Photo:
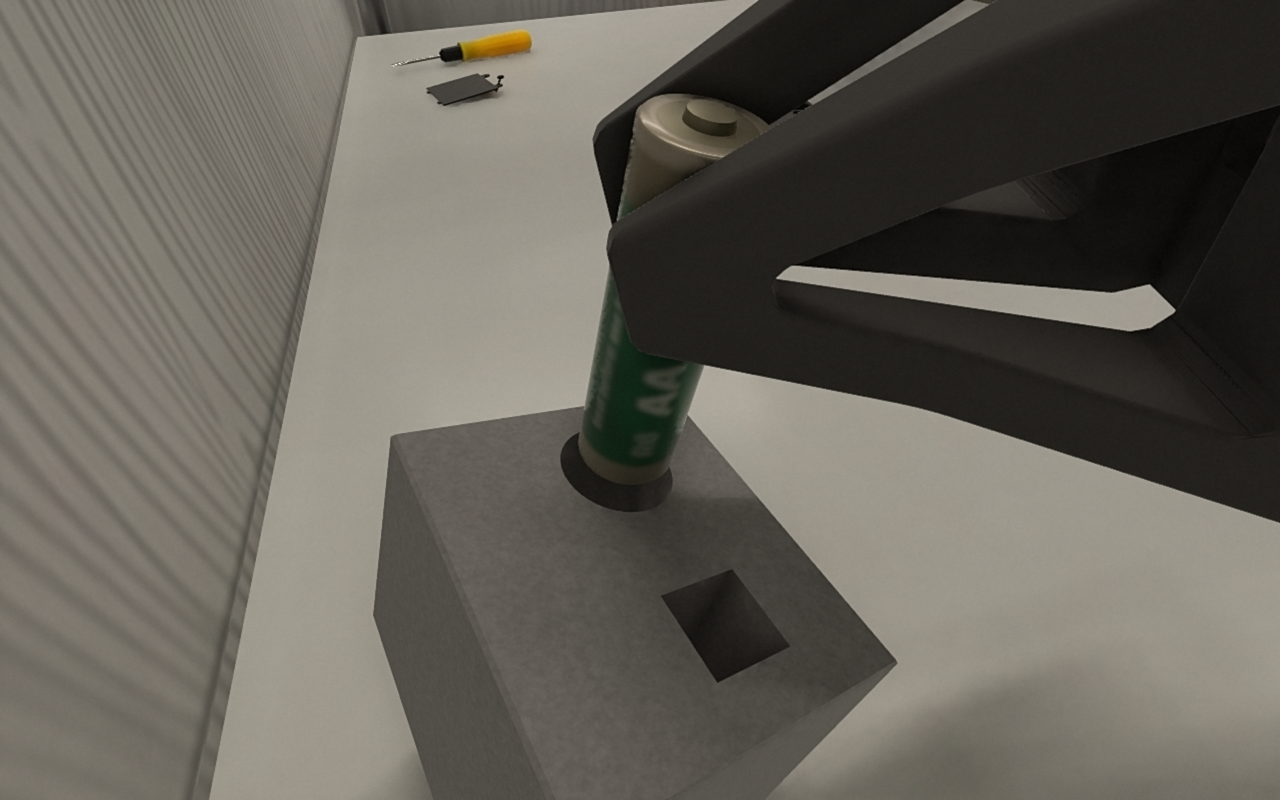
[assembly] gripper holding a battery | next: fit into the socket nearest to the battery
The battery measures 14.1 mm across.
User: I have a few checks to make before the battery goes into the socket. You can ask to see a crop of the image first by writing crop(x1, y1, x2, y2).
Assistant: crop(510, 260, 750, 500)
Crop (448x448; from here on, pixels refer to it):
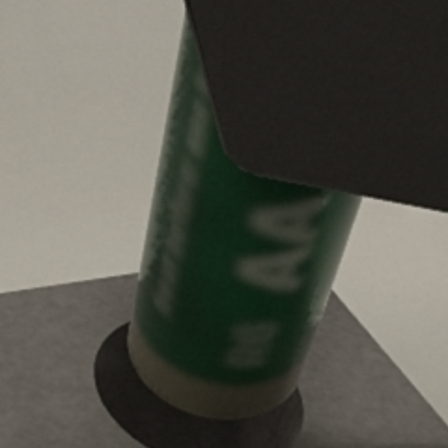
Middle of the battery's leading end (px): x=215, y=354
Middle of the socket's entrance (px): x=200, y=387
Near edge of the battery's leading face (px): x=190, y=421
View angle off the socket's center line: 48.6°
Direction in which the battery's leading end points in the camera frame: [-0.18, 0.69, 0.70]
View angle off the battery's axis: 40.7°
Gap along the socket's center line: 3.7 mm
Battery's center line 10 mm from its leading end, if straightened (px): x=252, y=257
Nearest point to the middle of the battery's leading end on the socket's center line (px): x=213, y=354
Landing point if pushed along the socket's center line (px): x=202, y=386
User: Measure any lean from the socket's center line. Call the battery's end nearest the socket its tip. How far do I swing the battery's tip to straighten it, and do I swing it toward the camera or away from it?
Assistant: 9.7°, toward the camera
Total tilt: 10.7°
